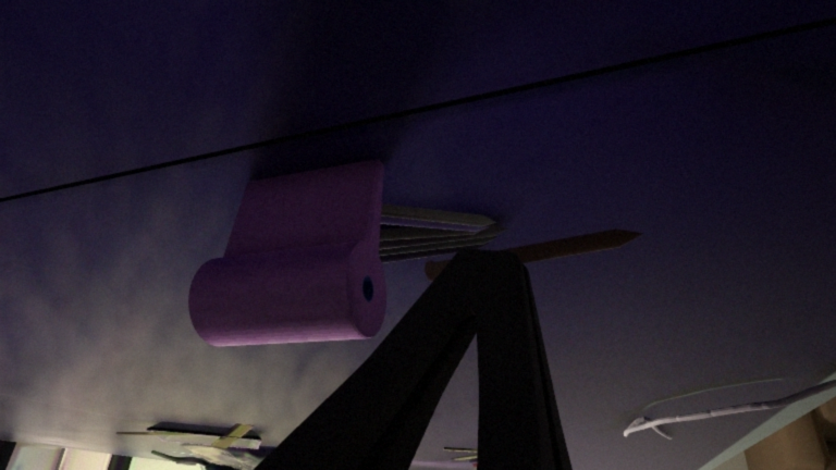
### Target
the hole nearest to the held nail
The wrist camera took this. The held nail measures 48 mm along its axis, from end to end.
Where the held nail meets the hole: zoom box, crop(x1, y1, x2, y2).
crop(310, 140, 540, 370)
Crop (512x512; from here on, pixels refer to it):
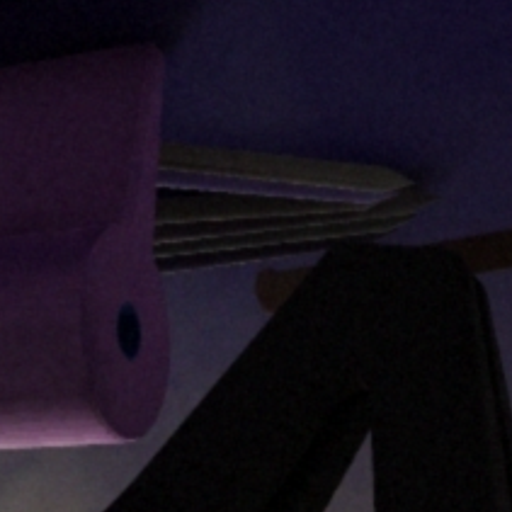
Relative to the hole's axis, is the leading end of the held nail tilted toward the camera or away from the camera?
Away
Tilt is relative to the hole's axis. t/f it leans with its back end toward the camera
true
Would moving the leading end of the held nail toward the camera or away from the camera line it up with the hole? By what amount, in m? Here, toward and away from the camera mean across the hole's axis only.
Toward, 0.0007 m
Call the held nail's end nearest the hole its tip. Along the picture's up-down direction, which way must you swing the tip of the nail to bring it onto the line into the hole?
Upward
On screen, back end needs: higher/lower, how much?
Lower, 4°
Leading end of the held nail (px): [263, 292]
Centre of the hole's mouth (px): [129, 331]
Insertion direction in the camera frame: [-0.94, 0.11, 0.31]
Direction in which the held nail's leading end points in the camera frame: [-0.88, 0.19, 0.43]
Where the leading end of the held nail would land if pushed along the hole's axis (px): [129, 304]
